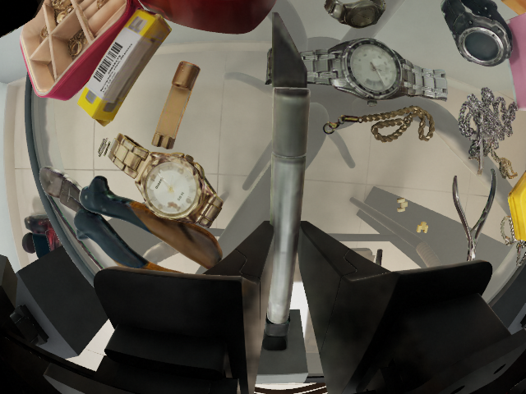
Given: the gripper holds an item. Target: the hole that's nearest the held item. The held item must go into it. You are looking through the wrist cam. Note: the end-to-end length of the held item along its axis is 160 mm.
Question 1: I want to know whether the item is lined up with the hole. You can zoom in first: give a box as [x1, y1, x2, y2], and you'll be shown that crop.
[220, 260, 340, 380]
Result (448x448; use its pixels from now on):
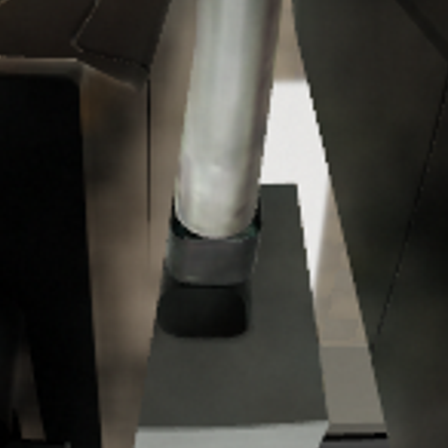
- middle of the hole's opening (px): (204, 299)
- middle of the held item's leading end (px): (211, 253)
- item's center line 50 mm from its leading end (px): (228, 48)
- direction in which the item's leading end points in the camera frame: [-0.01, 0.89, 0.46]
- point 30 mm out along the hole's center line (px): (214, 214)
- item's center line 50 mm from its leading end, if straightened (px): (234, 54)
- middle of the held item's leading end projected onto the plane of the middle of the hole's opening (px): (203, 310)
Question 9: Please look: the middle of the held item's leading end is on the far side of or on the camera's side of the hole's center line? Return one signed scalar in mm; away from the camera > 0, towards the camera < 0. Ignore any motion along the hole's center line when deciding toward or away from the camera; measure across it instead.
-2.2
